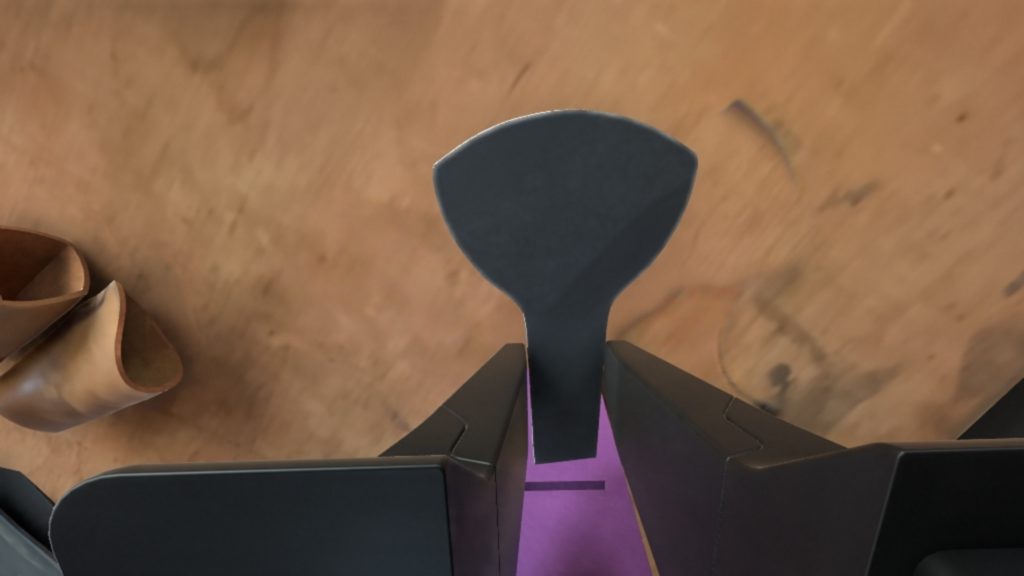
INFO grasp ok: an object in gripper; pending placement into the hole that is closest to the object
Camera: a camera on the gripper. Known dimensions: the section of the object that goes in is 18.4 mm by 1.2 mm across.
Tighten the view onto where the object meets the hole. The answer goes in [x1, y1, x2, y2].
[250, 46, 780, 576]
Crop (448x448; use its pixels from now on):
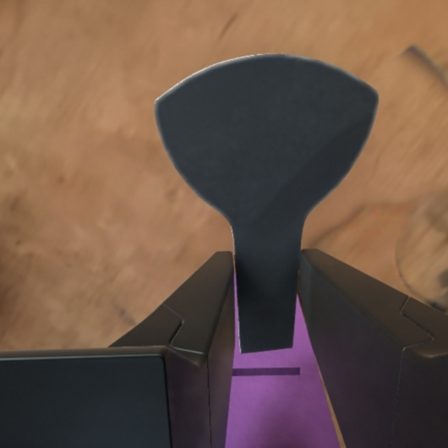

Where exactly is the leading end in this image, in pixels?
[266, 349]

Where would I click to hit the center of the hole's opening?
[264, 371]

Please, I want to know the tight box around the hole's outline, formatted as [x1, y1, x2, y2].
[228, 367, 301, 376]

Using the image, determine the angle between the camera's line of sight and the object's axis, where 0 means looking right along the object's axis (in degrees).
52°

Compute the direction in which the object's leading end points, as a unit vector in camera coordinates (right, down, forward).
[0.03, 0.94, 0.34]

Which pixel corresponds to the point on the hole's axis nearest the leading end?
[264, 334]

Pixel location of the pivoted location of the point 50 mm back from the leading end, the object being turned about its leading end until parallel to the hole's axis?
[266, 162]

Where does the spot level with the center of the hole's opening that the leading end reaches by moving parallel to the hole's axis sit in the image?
[266, 387]

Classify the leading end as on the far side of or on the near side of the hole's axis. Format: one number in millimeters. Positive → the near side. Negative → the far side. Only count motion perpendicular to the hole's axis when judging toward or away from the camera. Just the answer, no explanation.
6.3

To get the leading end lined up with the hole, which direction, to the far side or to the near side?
far side

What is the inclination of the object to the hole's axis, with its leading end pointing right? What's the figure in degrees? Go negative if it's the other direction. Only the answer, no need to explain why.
0

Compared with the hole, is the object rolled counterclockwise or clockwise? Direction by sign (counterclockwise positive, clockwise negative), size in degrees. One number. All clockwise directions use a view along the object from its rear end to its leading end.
8

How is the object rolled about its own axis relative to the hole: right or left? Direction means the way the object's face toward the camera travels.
right

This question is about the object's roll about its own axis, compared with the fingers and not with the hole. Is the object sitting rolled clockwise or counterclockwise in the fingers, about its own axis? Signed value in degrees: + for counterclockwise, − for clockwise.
7

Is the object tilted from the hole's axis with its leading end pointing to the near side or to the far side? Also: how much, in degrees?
0°

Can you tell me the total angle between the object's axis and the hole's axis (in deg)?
1°
